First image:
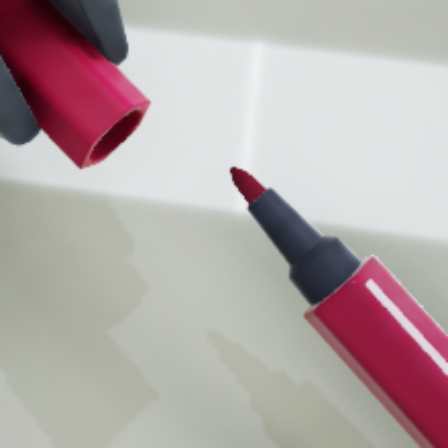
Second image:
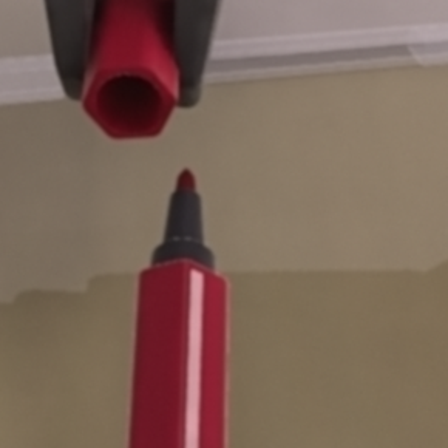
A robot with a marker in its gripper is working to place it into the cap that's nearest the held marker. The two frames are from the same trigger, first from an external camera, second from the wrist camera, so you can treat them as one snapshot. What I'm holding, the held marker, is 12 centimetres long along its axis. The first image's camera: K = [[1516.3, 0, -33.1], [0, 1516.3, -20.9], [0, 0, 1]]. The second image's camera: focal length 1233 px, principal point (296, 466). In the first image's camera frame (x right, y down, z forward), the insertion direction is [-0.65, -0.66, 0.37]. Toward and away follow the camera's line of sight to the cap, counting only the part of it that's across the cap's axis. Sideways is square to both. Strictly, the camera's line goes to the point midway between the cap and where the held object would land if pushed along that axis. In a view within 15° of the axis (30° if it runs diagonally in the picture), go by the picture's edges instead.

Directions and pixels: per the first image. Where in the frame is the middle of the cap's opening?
(116, 135)
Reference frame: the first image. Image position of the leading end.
(231, 167)
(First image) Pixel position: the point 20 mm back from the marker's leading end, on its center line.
(352, 301)
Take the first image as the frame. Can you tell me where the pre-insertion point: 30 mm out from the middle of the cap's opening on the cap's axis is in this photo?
(304, 327)
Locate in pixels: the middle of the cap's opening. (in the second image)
(129, 104)
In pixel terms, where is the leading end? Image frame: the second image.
(186, 168)
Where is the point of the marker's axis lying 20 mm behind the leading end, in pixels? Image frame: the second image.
(181, 306)
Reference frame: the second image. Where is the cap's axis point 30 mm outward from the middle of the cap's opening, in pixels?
(116, 266)
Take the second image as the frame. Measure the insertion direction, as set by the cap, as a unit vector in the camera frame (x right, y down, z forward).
[-0.04, -0.76, 0.64]
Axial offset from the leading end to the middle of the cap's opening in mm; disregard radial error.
11.6 mm
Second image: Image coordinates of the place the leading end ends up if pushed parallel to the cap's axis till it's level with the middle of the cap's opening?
(188, 111)
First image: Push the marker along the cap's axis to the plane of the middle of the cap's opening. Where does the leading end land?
(160, 97)
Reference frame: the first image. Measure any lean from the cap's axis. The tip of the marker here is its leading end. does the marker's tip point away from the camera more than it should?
no
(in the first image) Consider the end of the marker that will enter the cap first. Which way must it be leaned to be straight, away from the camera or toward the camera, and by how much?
Away from the camera, 11°
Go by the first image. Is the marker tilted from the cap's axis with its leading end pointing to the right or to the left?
right
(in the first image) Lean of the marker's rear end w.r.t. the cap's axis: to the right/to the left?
left
